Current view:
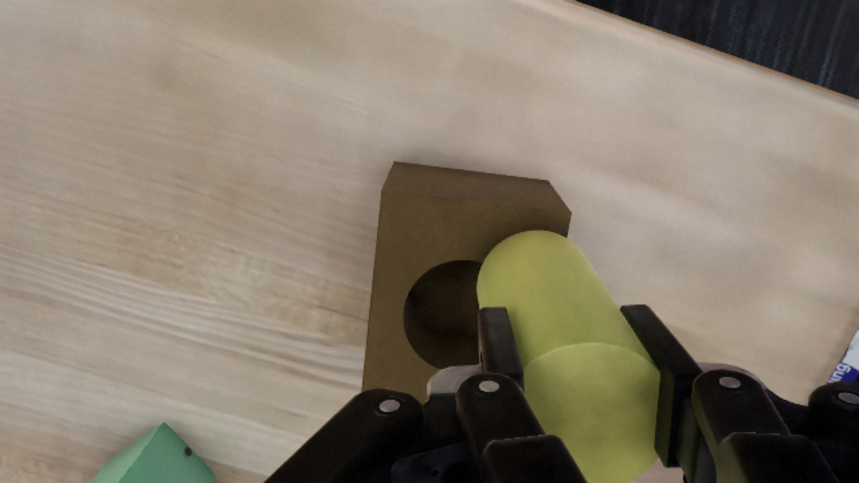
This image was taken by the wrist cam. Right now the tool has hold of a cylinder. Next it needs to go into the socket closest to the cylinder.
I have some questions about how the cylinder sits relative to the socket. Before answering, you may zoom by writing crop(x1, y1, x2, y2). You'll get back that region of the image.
crop(350, 23, 810, 483)
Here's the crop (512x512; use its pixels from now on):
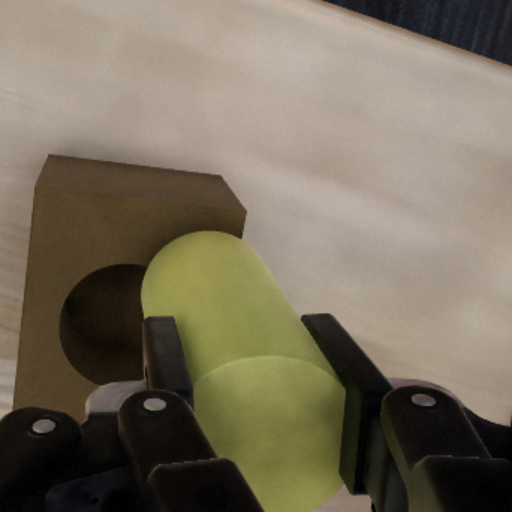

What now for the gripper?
Move the cylinder 24.8 mm left and 8.2 mm away from the camera. Then push it straight in.

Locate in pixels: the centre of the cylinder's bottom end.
(205, 293)

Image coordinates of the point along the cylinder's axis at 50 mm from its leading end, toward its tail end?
(235, 377)

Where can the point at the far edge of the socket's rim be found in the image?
(139, 390)

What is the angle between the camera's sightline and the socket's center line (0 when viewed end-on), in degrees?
24 degrees

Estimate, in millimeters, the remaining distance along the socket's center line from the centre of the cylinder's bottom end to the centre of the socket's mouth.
3.3 mm

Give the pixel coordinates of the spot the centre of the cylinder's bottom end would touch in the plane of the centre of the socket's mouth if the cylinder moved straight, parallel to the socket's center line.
(203, 289)

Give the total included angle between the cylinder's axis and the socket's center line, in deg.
1 degree
